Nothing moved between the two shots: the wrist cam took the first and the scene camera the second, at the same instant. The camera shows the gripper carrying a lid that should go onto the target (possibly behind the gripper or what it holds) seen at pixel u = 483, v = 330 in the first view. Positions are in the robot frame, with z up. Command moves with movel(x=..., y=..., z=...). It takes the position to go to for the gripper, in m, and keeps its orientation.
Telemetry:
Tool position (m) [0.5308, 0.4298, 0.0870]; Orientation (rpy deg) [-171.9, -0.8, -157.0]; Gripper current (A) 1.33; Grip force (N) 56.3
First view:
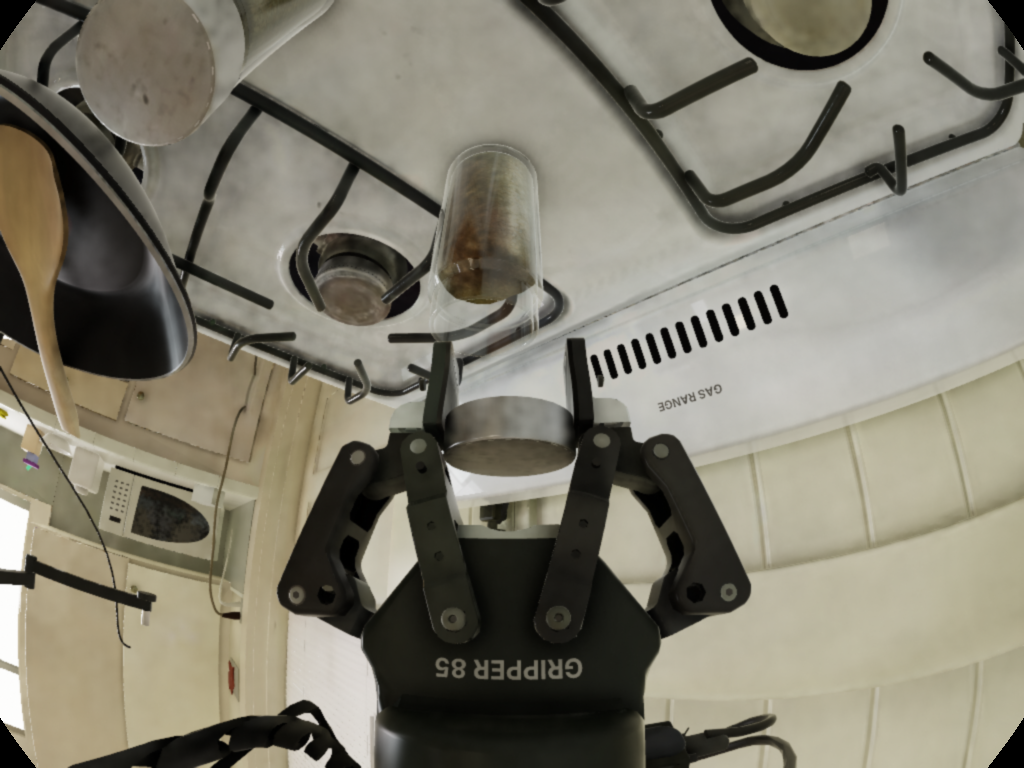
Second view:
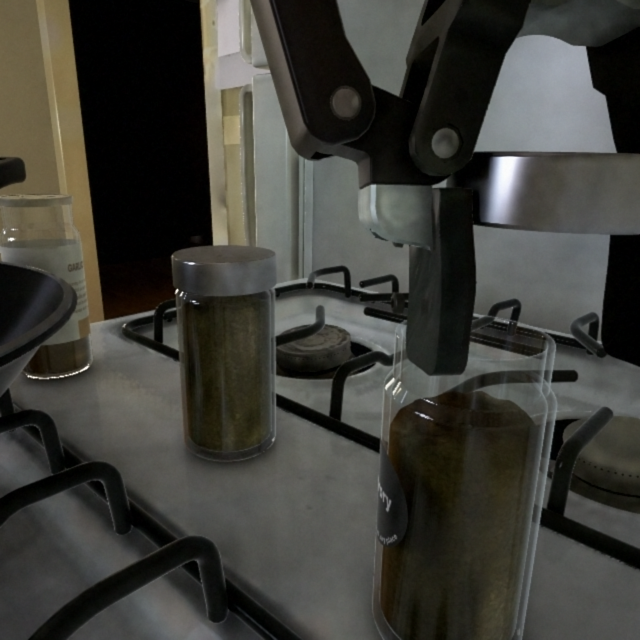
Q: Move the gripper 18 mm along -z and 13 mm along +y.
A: movel(x=0.5308, y=0.4428, z=0.0690)

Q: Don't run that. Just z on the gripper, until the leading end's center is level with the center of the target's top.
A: movel(x=0.5308, y=0.4298, z=0.0575)
